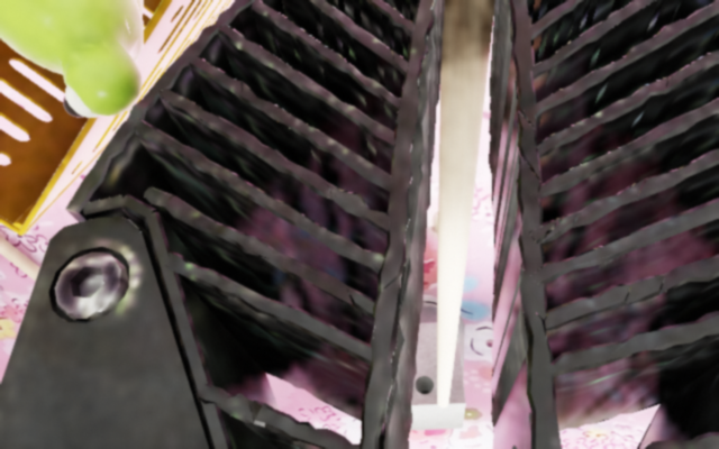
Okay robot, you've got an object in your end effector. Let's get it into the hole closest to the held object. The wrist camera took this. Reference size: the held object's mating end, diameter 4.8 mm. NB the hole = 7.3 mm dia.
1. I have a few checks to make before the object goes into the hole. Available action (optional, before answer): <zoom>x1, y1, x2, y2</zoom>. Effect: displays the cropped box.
<zoom>380, 329, 500, 449</zoom>
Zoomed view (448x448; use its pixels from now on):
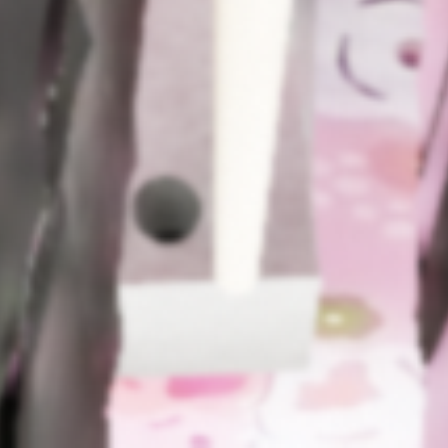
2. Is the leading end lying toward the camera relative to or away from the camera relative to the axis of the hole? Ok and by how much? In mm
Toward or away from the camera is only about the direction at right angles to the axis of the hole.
Toward, 7.9 mm
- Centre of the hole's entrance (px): (166, 209)
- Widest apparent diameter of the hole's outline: 70 px
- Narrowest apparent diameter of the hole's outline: 67 px
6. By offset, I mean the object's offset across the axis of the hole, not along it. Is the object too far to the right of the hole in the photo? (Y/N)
Y
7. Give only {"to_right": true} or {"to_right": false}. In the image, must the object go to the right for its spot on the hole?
{"to_right": false}
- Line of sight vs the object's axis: 14.9 degrees
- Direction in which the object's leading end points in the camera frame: [0.10, 0.52, 0.85]
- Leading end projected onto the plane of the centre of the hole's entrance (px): (235, 283)
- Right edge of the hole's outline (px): (201, 209)
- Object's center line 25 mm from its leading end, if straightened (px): (236, 204)
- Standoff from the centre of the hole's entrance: 3.2 mm
